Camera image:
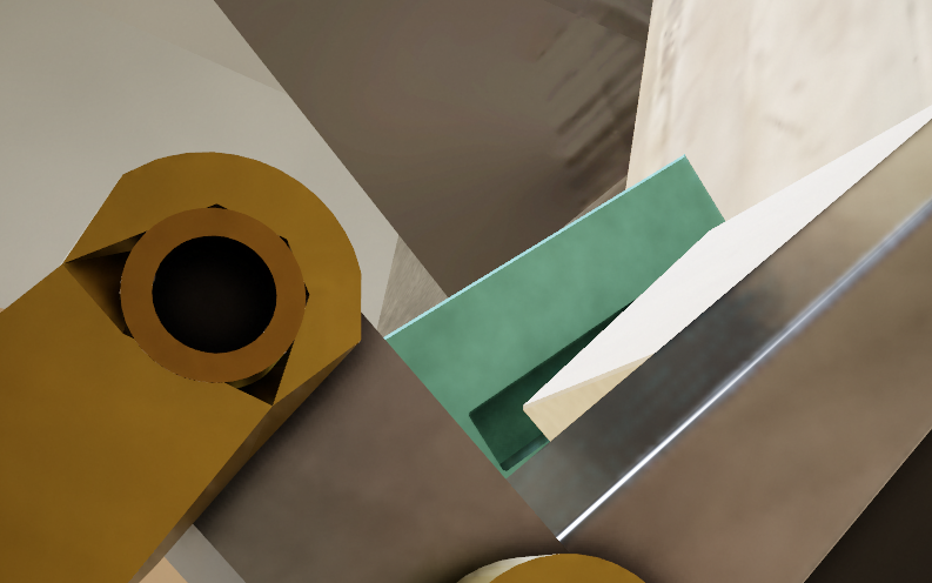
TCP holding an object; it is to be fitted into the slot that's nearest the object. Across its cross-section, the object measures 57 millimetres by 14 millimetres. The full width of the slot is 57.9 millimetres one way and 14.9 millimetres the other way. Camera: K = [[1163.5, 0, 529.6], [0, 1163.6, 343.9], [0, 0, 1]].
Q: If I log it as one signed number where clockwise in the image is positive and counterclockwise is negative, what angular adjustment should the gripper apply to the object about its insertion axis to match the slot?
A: 8°

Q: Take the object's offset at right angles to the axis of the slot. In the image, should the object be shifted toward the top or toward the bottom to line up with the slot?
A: Toward the bottom

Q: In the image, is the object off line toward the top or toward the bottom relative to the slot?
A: Toward the top

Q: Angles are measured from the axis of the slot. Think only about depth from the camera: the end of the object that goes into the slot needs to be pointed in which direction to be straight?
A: Toward the camera

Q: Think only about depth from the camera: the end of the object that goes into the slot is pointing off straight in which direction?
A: Away from the camera

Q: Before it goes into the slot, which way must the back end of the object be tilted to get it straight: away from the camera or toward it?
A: The back end must be tilted 7° away from the camera.

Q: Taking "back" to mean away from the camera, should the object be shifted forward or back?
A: back
